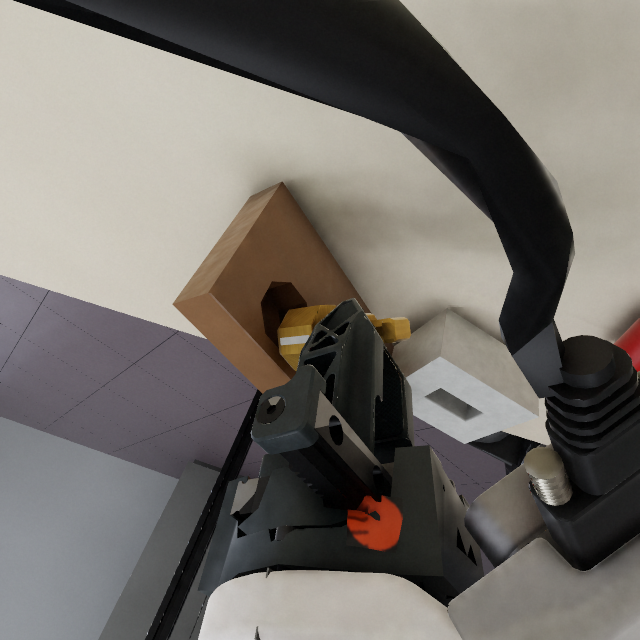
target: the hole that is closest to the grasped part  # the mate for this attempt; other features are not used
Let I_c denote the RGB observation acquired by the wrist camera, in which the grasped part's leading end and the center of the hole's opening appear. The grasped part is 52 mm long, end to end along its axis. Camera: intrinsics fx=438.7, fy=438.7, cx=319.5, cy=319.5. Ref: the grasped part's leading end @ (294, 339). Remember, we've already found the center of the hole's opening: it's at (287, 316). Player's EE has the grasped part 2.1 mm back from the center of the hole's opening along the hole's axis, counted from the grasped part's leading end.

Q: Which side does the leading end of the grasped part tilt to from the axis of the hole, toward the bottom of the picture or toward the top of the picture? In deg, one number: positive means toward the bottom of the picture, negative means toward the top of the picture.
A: -4.0
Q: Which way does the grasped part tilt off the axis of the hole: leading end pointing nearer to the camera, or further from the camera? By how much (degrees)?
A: 0.8 deg further
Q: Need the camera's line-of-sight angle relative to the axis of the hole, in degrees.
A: 51.1
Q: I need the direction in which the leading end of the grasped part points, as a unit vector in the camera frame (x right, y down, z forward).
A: [-0.81, 0.10, 0.58]
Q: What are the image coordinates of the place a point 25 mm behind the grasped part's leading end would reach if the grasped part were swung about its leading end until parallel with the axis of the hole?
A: (342, 330)
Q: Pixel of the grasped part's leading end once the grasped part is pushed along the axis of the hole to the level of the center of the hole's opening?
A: (291, 340)
